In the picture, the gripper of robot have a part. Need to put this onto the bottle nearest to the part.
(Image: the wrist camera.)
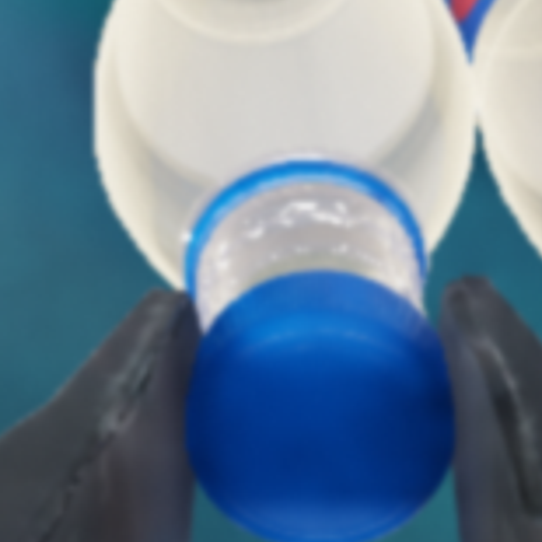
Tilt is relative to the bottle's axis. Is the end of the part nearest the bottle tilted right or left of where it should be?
right
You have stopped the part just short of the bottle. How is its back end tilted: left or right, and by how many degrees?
Left, 3.8°
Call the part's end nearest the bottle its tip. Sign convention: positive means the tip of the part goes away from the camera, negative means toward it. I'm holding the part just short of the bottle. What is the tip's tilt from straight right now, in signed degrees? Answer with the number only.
10.9
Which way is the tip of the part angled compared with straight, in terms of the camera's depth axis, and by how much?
Away from the camera, 10.9°
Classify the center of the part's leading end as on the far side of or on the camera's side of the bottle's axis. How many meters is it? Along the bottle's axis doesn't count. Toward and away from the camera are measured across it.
far side, 0.0053 m
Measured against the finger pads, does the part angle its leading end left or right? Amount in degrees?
left, 1.0°
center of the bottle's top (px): (315, 333)
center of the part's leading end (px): (320, 390)
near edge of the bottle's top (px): (301, 242)
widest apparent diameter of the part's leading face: 260 px
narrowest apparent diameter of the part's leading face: 230 px
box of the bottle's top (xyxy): [208, 241, 418, 416]
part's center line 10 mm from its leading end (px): (320, 431)
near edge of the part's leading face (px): (304, 269)
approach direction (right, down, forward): [-0.06, -0.46, 0.89]
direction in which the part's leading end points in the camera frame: [0.03, -0.29, 0.96]
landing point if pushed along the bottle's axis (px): (317, 369)
